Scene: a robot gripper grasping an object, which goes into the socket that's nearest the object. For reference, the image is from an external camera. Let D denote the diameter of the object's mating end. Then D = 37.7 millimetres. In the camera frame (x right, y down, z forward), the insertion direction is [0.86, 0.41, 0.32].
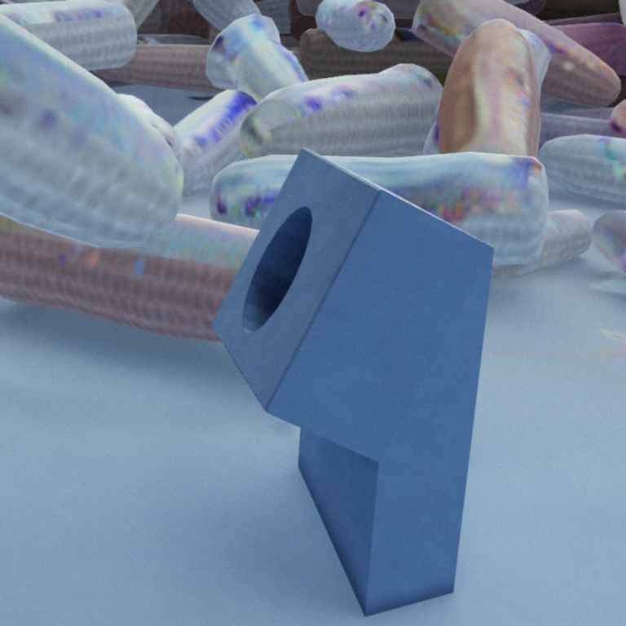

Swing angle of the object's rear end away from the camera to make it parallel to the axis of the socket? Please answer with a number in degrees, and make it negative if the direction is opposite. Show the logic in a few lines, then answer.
If it were straight, the object would be seen about 79° from end-on
It's seen about 71° from end-on
Its rear end leans 79 - 71 = 8° toward the camera, so its leading end points away from the camera
Final answer: 8

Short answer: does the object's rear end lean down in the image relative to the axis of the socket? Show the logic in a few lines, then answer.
Leading end at (169, 213)
30 mm back along its center line: (75, 159)
If it were straight, that would be at (68, 165)
The difference has a component of 7.7 px up in the image
At about 3.79 px/mm, that's 7.7 / 3.79 = 2.0 mm
Its rear end leans asin(2.0 / 30) = 4° that way, so its leading end points down in the image
Final answer: no

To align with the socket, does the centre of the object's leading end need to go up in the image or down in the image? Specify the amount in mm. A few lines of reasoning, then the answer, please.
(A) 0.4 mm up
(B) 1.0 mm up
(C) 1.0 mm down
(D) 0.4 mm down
Leading end at (169, 213), socket at (276, 269)
Gap along the axis ≈ 33.6 mm
Pushed straight in, it lands at (276, 265)
Its miss has a component of 3.5 px up in the image
Scale that way ≈ 3.57 px/mm
Offset = 3.5 / 3.57 = 1.0 mm
Final answer: C

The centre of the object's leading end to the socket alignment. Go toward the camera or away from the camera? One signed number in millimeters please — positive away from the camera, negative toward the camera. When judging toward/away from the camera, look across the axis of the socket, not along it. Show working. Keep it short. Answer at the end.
Leading end at (169, 213), socket at (276, 269)
Gap along the axis ≈ 33.6 mm
Pushed straight in, it lands at (276, 265)
Its miss has a component of 1.9 px away from the camera
Scale that way ≈ 0.99 px/mm
Offset = 1.9 / 0.99 = 1.9 mm
Final answer: -1.9

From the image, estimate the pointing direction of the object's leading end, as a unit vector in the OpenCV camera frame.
[0.77, 0.44, 0.45]
